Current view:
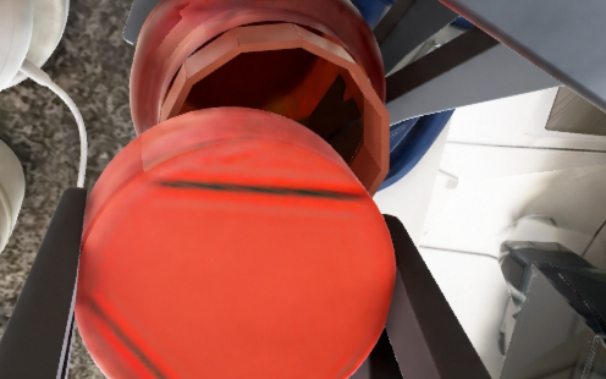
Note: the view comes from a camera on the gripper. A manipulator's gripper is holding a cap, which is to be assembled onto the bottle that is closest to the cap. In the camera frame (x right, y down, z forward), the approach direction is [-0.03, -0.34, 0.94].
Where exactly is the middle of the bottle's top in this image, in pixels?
(276, 152)
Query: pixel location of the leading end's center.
(223, 242)
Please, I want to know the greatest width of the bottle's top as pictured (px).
232 px
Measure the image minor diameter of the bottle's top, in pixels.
210 px
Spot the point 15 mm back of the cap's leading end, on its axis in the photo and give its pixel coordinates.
(236, 292)
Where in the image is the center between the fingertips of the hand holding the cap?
(228, 215)
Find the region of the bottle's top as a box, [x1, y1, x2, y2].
[160, 39, 390, 254]
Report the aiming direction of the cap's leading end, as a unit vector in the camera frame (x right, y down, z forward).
[-0.08, -0.32, 0.94]
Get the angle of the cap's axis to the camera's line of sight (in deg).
29 degrees
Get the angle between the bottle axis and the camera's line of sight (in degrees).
24 degrees
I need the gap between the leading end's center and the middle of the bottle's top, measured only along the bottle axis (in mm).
13.4 mm
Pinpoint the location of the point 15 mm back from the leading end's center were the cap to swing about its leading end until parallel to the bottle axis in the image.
(231, 294)
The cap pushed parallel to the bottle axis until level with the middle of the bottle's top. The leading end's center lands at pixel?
(218, 205)
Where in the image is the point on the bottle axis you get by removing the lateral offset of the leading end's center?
(288, 185)
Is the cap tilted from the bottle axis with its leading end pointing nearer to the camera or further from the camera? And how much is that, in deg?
further, 1 degree
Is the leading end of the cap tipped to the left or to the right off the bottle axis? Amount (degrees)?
left, 3 degrees
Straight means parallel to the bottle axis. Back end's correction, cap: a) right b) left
b
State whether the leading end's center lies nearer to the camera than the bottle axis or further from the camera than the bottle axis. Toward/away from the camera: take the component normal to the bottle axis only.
further
